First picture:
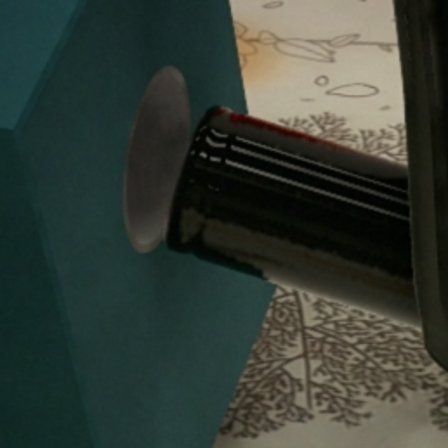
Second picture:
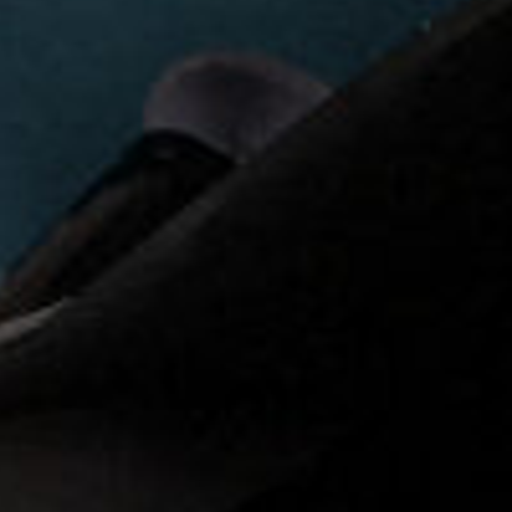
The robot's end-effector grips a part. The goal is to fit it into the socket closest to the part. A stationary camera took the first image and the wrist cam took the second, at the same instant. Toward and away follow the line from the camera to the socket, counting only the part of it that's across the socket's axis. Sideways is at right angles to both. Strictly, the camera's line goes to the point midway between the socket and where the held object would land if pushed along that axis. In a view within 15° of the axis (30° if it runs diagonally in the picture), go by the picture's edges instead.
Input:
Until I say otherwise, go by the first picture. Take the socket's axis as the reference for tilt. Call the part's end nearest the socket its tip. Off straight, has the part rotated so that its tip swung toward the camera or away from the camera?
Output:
Toward the camera
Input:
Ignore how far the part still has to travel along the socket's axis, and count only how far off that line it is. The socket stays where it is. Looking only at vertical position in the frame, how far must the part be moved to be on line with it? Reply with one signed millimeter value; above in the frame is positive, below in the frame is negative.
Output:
+1.3 mm
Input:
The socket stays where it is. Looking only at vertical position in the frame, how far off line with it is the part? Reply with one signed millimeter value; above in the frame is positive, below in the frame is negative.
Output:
-1.3 mm
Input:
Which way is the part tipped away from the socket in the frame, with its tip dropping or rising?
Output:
rising
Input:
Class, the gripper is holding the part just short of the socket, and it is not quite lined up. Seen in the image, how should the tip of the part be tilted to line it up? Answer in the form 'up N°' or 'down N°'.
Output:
down 9°
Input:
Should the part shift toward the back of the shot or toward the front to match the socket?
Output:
Toward the front
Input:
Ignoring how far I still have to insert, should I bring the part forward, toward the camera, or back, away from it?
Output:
I should bring it forward.
